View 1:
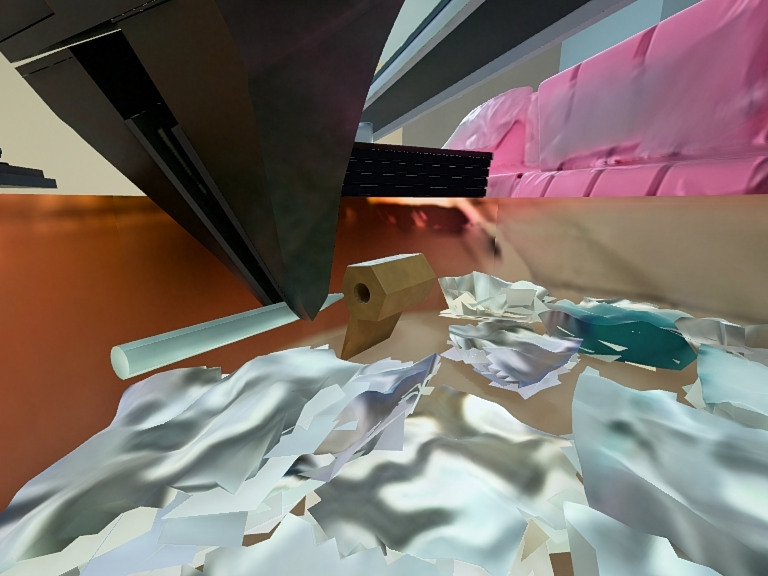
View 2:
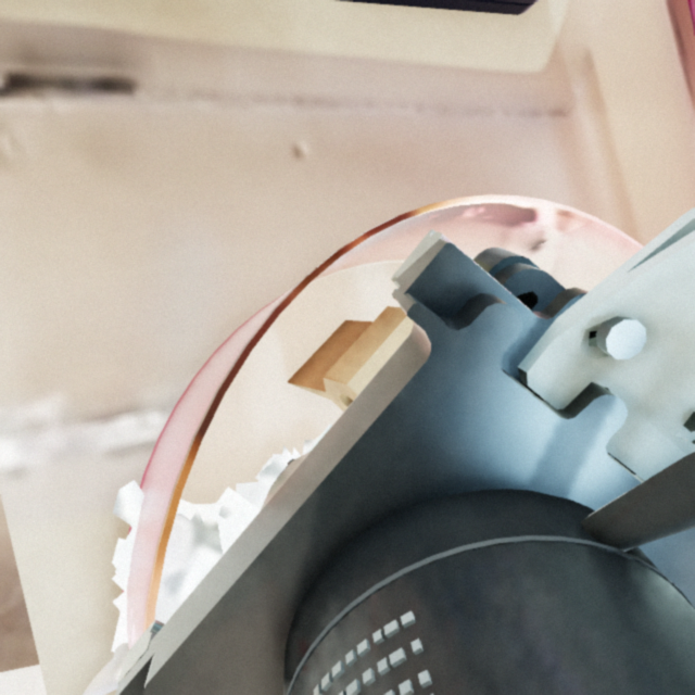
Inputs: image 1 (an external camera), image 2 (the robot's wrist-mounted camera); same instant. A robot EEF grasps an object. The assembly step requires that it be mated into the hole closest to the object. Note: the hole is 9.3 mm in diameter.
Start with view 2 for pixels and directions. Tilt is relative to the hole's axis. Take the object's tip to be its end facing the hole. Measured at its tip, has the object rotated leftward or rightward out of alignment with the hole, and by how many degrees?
Leftward, 10°

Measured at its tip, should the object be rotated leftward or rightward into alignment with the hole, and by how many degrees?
Rightward, 10°

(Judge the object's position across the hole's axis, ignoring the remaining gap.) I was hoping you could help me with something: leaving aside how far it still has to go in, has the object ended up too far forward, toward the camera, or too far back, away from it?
forward

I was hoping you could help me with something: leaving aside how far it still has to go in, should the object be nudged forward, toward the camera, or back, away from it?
back

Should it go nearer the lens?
No
